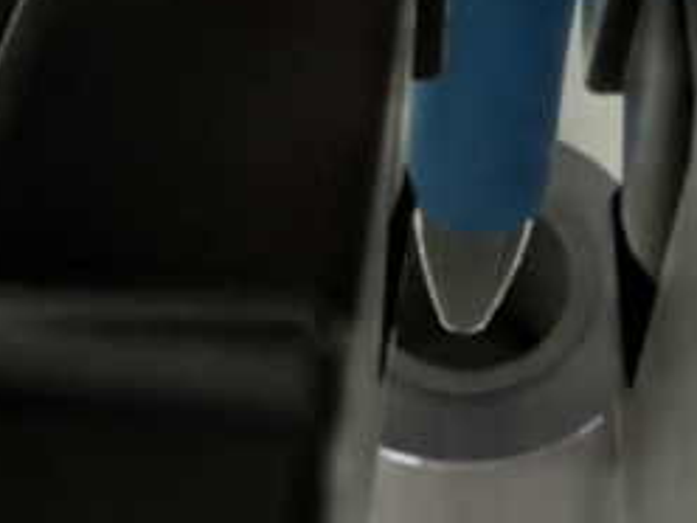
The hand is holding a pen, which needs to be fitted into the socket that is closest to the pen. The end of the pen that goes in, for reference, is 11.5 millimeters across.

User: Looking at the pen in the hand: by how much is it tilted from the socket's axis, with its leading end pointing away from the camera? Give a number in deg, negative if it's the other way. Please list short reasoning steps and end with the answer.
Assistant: If it were straight, the pen would be seen about 32° from end-on
It's seen about 40° from end-on
Its rear end leans 40 - 32 = 8° further from the camera, so its leading end points nearer to the camera
So: -8
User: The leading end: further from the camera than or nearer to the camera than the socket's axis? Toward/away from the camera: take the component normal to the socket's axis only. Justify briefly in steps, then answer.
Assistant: Leading end at [463, 315], socket at [468, 275]
Gap along the axis ≈ 0.4 mm
Pushed straight in, it lands at [463, 318]
Its miss has a component of 42.1 px nearer to the camera
Scale that way ≈ 10.57 px/mm
Offset = 42.1 / 10.57 = 4.0 mm
So: nearer
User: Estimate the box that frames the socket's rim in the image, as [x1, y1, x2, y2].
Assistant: [364, 190, 571, 370]
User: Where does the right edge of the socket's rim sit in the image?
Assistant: [571, 274]
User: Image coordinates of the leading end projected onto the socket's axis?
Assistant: [468, 273]
